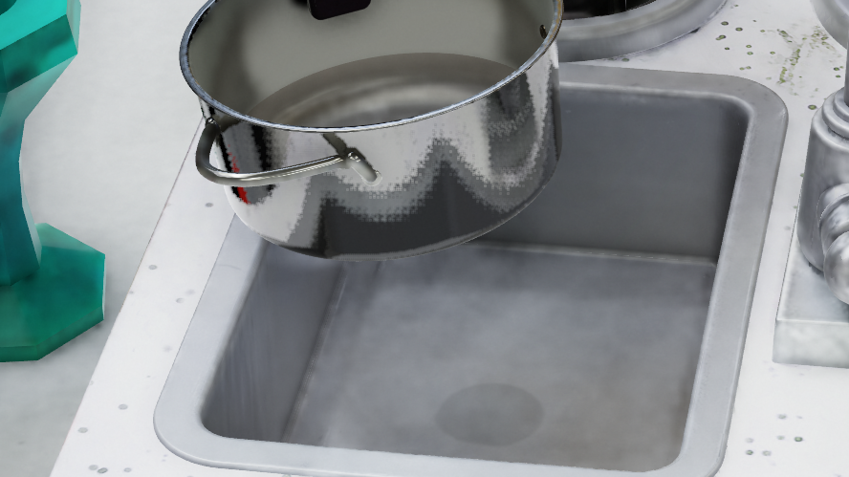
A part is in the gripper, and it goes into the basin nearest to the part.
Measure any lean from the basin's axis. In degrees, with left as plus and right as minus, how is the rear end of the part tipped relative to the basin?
+6°
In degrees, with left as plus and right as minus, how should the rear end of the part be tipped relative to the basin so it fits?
-6°
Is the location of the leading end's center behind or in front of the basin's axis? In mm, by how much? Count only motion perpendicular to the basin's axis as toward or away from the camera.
11.5 mm behind
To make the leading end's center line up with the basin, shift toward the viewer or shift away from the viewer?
toward
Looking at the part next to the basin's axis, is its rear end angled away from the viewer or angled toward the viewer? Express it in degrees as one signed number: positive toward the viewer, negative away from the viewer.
-1
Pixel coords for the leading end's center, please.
[396, 179]
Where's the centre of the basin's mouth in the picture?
[489, 255]
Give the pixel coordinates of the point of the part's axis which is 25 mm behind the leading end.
[386, 117]
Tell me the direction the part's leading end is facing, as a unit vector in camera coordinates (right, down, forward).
[0.13, 0.83, 0.54]
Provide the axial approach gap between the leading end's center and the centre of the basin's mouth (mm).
25.3
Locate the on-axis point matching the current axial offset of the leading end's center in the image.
[487, 194]
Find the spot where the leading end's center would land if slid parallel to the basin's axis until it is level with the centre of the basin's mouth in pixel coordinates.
[399, 239]
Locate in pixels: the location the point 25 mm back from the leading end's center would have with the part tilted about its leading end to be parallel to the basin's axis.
[393, 118]
